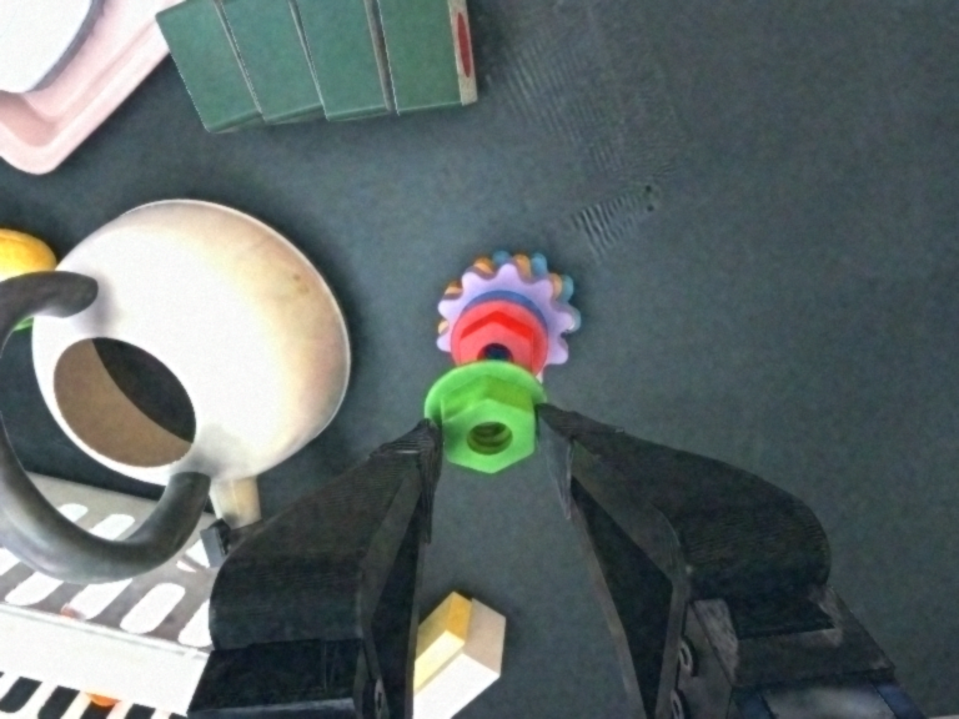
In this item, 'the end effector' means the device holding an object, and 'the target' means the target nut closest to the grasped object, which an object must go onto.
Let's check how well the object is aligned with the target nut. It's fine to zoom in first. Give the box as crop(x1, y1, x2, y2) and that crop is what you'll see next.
crop(340, 240, 600, 500)
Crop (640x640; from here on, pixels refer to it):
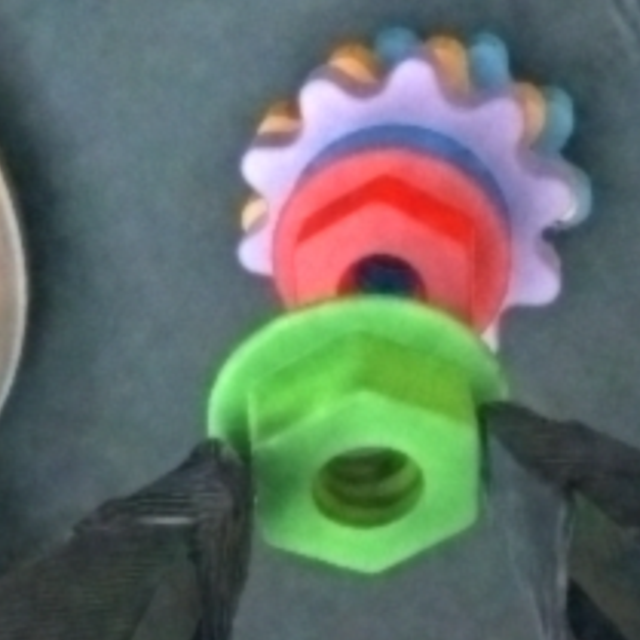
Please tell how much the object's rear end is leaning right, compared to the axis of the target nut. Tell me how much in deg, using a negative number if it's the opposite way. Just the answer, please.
+14
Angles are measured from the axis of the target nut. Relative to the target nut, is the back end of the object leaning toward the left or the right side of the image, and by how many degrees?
Toward the right side, 14 degrees
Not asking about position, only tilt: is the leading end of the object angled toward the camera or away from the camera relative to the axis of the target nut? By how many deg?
8° toward
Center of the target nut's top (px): (381, 296)
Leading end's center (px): (357, 409)
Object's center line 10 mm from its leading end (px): (366, 469)
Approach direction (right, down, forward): [0.13, -0.42, 0.90]
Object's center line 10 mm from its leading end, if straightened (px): (346, 455)
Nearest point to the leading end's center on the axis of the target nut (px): (354, 408)
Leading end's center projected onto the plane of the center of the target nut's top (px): (384, 298)
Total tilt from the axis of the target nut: 16°
